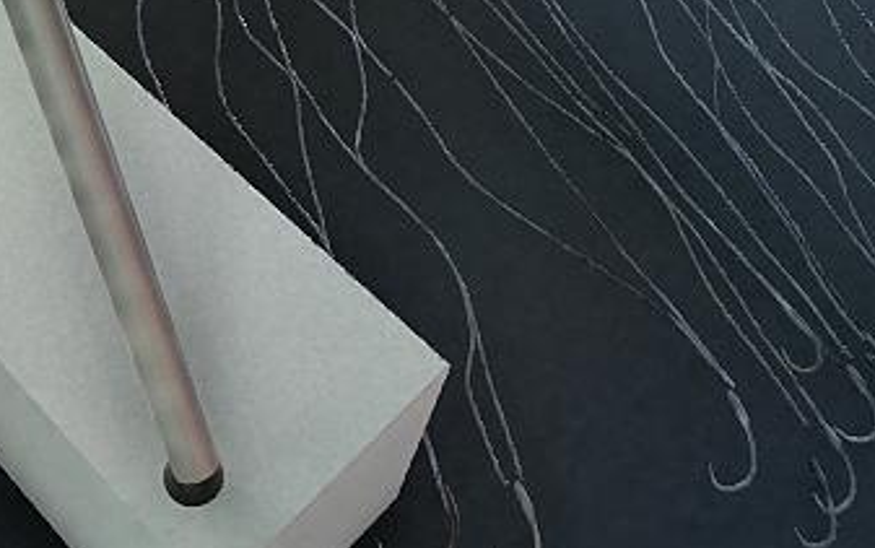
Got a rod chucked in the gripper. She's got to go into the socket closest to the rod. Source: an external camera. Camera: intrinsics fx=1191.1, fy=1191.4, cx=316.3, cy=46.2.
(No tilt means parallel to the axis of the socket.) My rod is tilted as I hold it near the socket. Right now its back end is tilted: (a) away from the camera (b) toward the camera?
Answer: a
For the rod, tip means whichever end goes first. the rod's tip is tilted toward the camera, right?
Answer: yes
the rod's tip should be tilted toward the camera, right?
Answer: no
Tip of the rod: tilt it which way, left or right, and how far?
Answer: 19° to the left
